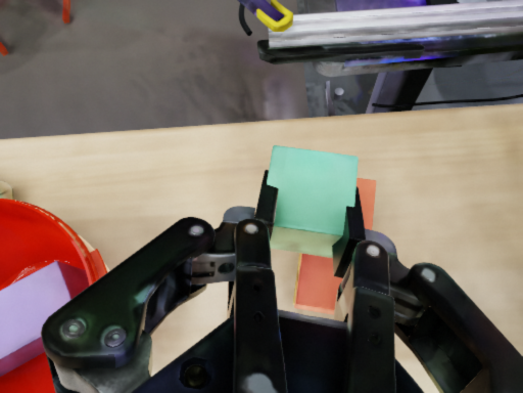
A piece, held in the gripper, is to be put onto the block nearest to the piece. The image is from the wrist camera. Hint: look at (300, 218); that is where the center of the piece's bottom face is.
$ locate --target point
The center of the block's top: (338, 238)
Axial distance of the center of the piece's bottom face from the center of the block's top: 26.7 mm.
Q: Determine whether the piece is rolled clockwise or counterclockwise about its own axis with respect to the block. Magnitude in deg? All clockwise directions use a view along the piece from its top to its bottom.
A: 1 degree counterclockwise
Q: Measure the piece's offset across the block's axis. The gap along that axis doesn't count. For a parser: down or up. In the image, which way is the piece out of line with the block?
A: up
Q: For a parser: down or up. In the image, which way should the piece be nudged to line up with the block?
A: down
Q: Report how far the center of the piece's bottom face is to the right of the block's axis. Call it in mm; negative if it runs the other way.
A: -22
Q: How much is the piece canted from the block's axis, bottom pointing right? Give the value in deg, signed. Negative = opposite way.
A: -4
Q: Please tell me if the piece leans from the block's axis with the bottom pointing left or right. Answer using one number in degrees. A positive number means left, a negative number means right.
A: 4
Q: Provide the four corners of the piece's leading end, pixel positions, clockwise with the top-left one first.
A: (269, 180), (340, 190), (334, 258), (258, 247)
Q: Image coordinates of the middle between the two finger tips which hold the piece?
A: (306, 195)
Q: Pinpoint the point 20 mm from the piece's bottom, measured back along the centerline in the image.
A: (305, 204)
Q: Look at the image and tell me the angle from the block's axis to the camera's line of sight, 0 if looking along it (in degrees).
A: 16
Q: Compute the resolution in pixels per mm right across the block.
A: 1.8
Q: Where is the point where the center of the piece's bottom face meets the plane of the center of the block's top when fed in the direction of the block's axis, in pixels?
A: (298, 231)
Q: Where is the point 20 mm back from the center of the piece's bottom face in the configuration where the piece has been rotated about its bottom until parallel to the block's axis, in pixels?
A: (302, 205)
